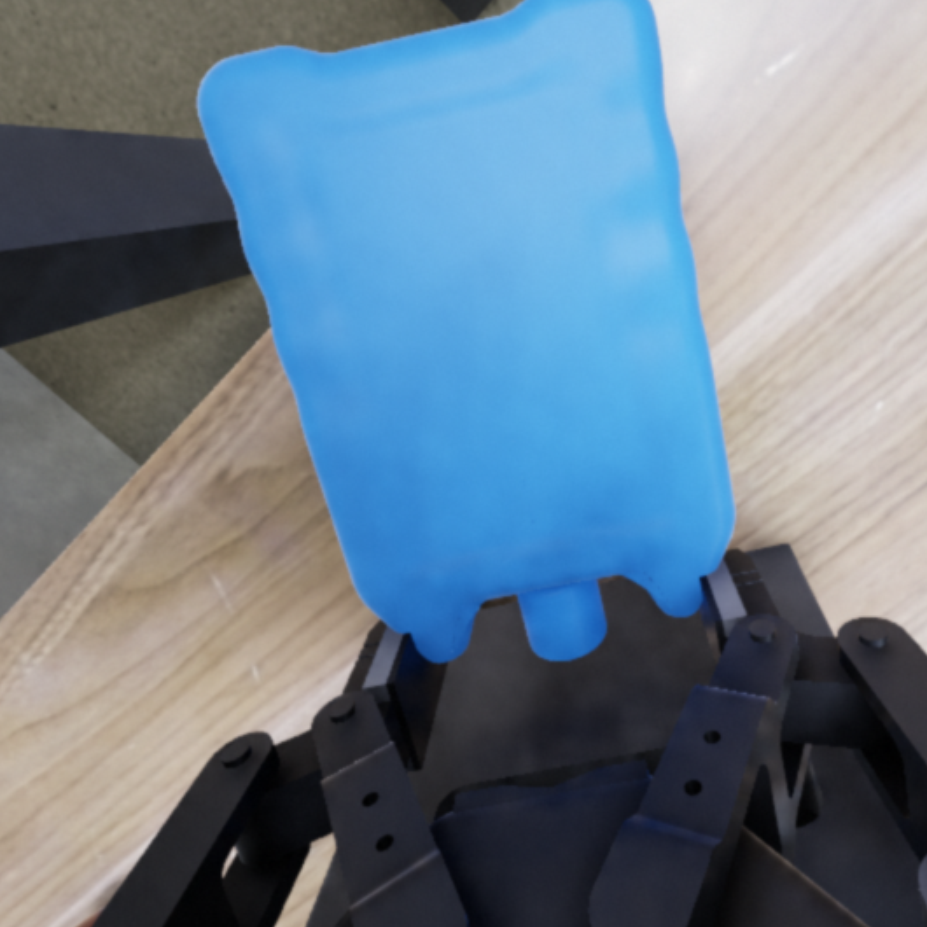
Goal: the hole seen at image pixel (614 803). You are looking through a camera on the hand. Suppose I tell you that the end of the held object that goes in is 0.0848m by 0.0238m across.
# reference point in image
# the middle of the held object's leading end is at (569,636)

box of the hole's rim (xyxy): [421, 727, 820, 888]
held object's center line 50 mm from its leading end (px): (524,449)
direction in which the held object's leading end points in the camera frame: [0.20, 0.95, 0.25]
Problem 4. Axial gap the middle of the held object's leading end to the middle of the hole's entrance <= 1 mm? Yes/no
no
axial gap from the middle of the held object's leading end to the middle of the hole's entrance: 24.2 mm
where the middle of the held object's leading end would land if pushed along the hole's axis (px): (594,714)
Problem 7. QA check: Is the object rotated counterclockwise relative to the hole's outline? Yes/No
Yes
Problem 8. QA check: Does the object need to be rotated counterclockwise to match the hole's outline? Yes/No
No
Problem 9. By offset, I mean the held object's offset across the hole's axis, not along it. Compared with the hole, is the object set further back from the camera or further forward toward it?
Further back
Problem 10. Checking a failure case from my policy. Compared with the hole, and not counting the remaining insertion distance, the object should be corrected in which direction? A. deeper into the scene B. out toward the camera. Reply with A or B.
B
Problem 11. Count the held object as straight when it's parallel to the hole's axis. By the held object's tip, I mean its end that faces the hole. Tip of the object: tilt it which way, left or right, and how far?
4° to the right
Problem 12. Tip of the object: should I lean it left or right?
Right.
